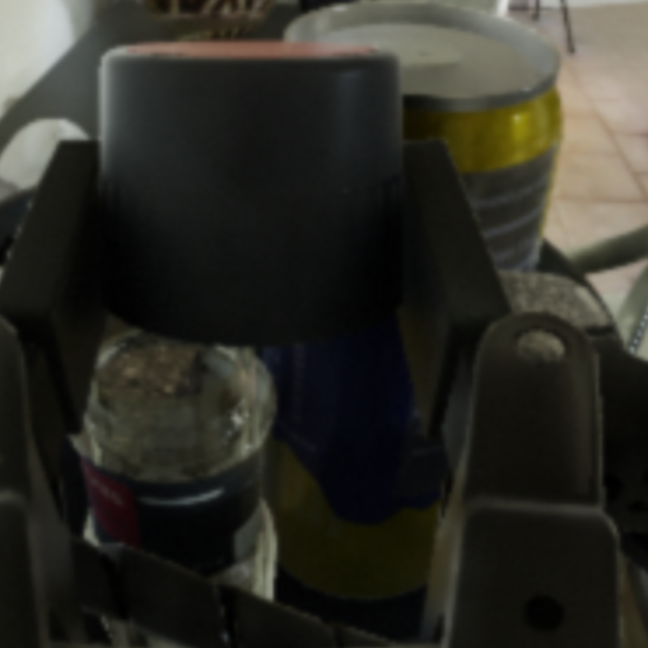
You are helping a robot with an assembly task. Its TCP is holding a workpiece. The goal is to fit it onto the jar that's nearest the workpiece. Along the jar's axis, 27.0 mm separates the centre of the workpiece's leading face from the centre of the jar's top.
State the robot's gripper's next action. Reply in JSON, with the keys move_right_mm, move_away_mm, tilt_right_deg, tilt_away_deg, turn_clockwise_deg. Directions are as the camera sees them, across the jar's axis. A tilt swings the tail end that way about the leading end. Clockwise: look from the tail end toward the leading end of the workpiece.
{"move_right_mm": -14.3, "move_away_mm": 18.1, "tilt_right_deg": -1, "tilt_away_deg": -17, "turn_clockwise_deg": 0}
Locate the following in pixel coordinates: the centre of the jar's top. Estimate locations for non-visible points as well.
[163, 344]
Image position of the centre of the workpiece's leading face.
[251, 284]
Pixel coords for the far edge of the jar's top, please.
[165, 288]
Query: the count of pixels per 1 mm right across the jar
5.6
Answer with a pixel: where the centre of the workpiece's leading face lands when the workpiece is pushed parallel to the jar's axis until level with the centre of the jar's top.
[250, 413]
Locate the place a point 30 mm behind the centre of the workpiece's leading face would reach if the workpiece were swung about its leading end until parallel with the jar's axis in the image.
[253, 92]
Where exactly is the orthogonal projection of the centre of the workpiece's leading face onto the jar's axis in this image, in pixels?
[155, 219]
